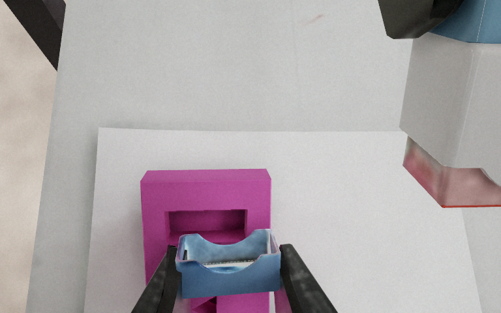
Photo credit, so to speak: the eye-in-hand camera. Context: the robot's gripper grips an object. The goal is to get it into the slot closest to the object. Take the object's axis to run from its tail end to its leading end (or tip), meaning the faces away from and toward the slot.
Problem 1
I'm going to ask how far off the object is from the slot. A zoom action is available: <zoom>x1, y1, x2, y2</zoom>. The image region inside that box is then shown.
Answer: <zoom>100, 73, 340, 313</zoom>
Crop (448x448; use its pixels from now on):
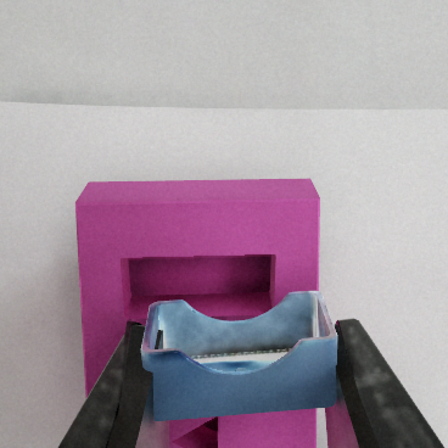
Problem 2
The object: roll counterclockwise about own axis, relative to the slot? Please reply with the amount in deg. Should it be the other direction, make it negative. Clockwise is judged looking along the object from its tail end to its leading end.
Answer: 2
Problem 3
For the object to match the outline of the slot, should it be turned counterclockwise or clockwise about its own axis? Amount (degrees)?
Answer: clockwise, 2°
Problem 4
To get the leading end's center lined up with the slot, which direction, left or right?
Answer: left
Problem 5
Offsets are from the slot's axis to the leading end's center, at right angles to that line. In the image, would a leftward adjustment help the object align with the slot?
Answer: Yes
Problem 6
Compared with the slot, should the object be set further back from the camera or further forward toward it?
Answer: Further back
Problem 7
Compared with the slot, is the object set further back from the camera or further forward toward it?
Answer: Further forward
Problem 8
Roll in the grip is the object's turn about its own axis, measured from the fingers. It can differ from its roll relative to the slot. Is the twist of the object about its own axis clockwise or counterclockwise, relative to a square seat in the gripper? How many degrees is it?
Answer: counterclockwise, 1°
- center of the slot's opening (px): (199, 286)
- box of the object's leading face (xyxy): [150, 289, 322, 364]
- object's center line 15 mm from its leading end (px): (242, 379)
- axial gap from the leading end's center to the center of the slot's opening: 17 mm
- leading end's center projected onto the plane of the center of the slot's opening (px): (235, 281)
